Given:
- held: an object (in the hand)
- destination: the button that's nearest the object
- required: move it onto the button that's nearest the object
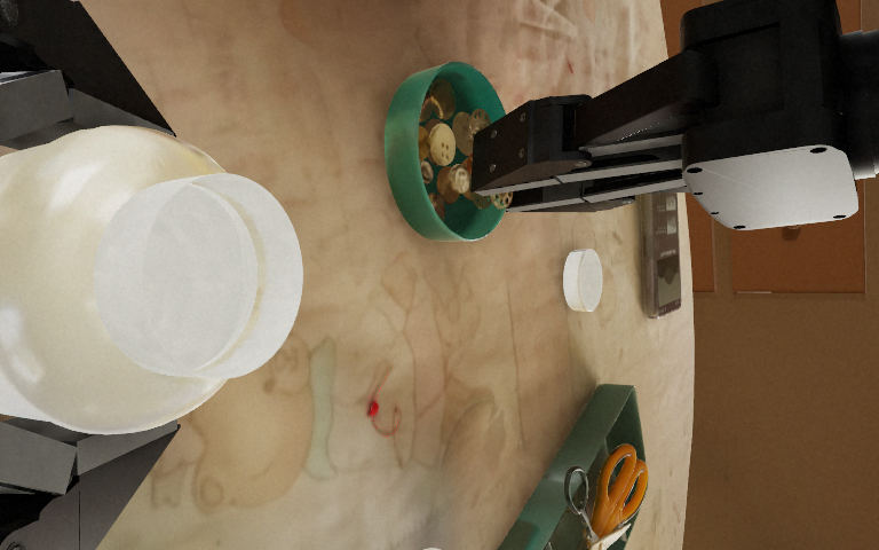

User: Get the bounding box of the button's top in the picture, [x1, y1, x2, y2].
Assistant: [424, 193, 445, 230]

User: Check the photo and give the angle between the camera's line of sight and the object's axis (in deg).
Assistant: 57°

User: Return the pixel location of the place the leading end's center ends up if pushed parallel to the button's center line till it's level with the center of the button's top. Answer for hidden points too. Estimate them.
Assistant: (428, 191)

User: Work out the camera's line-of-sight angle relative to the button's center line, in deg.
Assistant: 54°

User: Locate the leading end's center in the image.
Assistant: (482, 186)

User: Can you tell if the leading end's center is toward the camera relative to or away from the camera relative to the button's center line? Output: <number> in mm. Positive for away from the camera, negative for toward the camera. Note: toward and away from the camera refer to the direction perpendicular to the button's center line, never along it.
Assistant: -4.4

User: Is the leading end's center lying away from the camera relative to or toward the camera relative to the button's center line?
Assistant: Toward

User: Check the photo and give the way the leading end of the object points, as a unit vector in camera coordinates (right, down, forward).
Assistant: [-0.80, -0.07, 0.59]

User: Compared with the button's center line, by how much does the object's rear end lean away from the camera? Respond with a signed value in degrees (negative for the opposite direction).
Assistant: -1

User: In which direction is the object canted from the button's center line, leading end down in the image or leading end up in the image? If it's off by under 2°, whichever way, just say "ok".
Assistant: Up

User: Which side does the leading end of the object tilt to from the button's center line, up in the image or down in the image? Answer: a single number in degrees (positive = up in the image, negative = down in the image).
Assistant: 4

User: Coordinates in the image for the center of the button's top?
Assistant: (435, 211)
